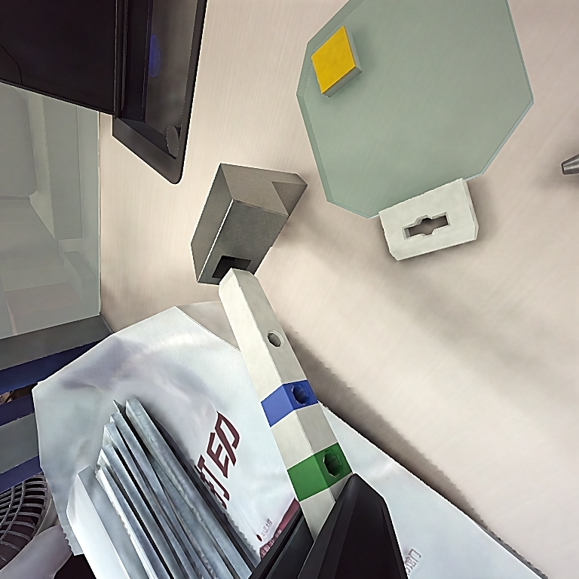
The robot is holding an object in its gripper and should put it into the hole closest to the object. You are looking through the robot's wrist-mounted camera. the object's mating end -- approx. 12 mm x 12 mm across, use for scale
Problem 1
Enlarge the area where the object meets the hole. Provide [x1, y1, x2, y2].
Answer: [150, 220, 300, 370]
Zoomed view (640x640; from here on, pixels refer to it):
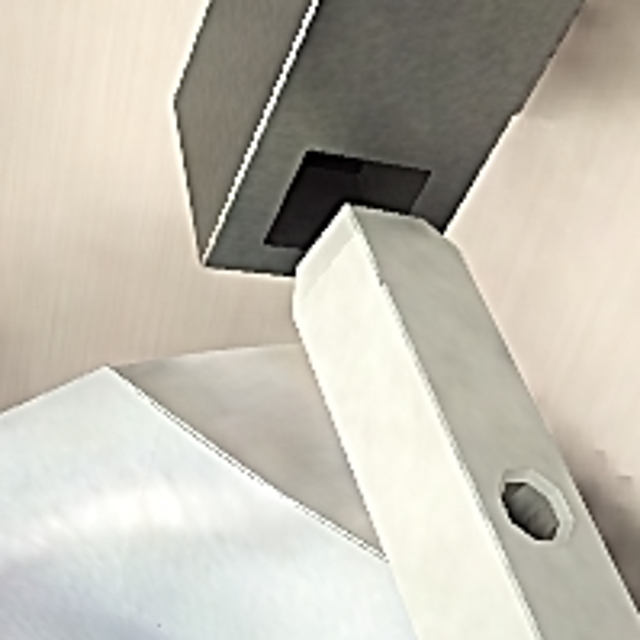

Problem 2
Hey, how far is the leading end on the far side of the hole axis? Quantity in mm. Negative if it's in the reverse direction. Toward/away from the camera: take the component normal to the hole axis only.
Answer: +1.9

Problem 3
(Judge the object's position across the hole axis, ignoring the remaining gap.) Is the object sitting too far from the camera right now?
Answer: Yes

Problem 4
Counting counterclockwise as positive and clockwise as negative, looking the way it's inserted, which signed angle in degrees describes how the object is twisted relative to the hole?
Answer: -10.5°

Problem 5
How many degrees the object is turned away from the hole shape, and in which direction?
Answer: 10.5° clockwise

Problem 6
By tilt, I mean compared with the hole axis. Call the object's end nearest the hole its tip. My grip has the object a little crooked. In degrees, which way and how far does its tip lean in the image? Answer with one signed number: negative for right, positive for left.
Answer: 6.7°

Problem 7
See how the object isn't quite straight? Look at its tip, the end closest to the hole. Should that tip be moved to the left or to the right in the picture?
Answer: Right

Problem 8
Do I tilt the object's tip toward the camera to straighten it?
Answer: No.

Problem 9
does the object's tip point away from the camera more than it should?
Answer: no

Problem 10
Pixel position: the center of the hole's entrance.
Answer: (347, 208)

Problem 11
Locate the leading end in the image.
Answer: (359, 242)

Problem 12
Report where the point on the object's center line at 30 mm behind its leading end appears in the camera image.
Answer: (475, 505)

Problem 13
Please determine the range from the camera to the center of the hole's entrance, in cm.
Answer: 12.1 cm

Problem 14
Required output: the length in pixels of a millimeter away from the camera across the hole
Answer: 7.2

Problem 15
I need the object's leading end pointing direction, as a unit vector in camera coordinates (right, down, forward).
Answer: [-0.42, -0.76, 0.50]

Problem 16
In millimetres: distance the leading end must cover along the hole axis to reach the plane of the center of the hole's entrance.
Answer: 3.0 mm

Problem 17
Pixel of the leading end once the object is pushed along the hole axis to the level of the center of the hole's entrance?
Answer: (353, 220)

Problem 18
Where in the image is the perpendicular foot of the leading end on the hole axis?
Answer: (353, 230)
